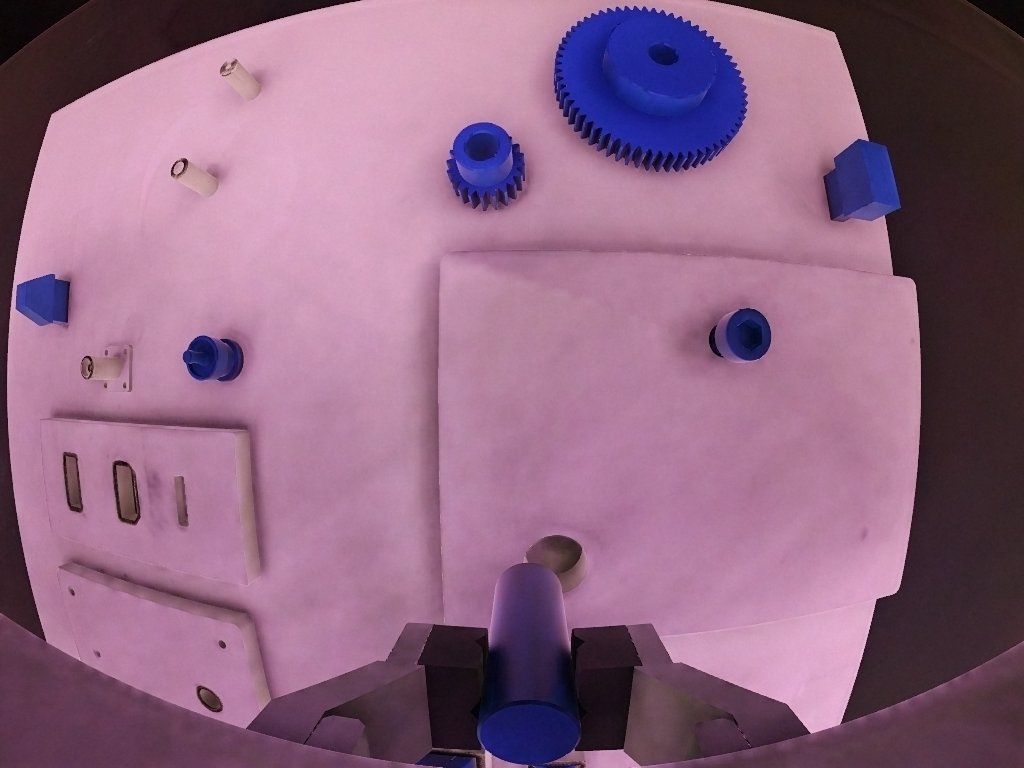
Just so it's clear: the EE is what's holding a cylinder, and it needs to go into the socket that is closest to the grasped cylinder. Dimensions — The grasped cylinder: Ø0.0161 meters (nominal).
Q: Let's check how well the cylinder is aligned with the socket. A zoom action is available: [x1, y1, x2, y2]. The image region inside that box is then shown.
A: [400, 488, 680, 768]
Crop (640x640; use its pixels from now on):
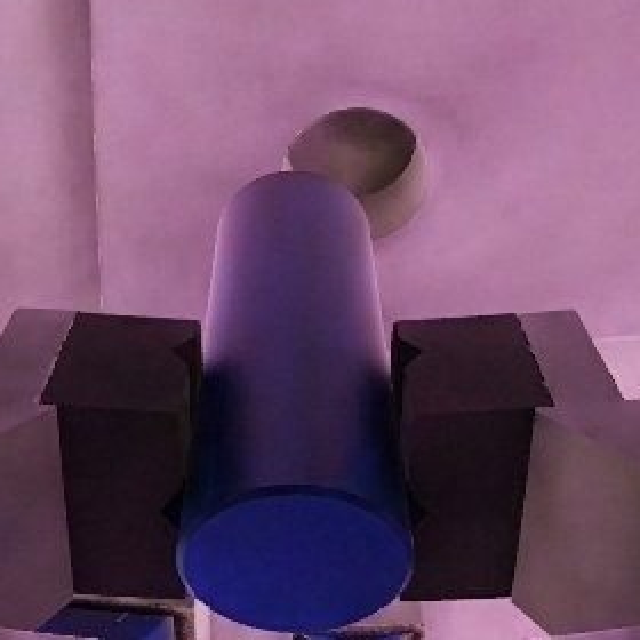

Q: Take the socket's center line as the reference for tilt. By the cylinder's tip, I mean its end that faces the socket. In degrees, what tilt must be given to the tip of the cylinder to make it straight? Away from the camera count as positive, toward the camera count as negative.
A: +5°

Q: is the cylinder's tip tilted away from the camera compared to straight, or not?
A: no

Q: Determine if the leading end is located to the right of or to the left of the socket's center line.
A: Left

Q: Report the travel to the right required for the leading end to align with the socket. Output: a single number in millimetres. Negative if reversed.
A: +7.2

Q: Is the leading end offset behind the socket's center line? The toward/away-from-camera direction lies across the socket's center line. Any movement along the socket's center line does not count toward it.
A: Yes
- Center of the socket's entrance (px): (356, 176)
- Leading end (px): (293, 234)
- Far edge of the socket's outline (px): (359, 242)
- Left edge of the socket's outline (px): (282, 181)
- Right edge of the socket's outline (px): (429, 170)
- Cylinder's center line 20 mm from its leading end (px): (293, 339)
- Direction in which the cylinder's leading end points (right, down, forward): [0.03, -0.08, 1.00]

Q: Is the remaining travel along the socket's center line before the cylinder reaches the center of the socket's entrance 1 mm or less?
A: No
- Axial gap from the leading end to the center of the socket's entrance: 10.7 mm
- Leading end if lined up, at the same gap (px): (361, 213)
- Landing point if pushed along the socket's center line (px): (294, 196)
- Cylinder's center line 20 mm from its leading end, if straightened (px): (292, 324)
